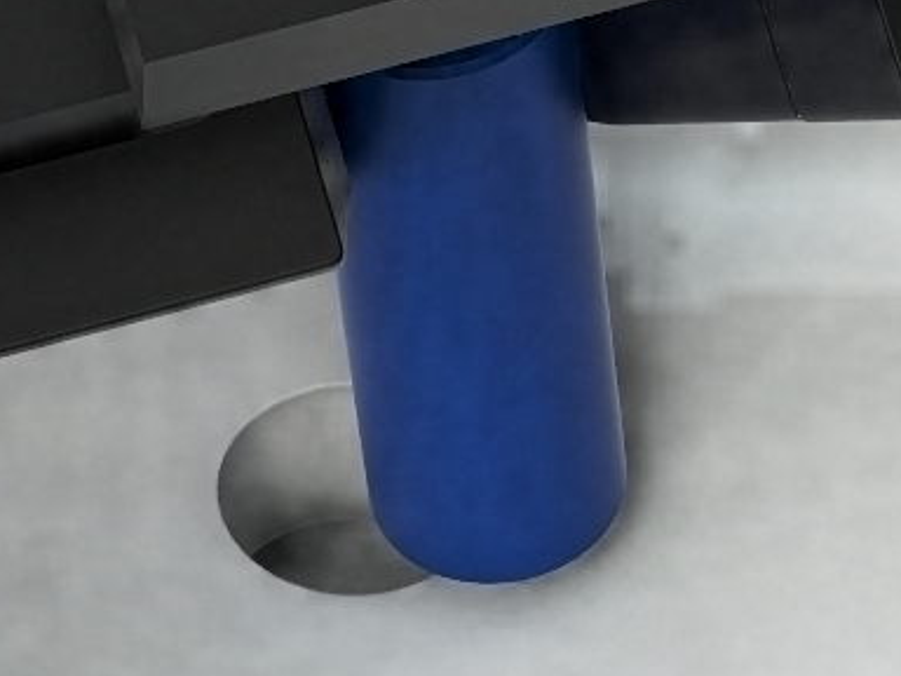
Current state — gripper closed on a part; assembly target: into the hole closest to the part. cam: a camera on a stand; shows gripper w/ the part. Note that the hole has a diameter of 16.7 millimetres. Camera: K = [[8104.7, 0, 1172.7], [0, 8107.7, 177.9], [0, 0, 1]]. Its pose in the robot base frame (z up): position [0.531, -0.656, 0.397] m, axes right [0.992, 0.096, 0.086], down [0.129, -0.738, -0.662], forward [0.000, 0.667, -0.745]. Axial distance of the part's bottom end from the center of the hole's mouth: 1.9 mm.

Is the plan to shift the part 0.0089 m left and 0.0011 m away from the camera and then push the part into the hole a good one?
Not yet. Swing the part's upper end 6.0° right, pivoting on its leading end. Then make that move, and guide it straight in.

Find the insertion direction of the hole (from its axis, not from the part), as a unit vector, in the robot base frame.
[0.00, 0.00, -1.00]

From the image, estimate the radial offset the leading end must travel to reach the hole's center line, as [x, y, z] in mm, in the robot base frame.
[-9.0, -0.1, 0.0]
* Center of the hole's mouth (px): [354, 487]
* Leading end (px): [498, 484]
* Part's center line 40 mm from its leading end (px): [443, 70]
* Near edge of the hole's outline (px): [350, 592]
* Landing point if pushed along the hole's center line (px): [497, 504]
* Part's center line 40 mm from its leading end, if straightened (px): [514, 52]
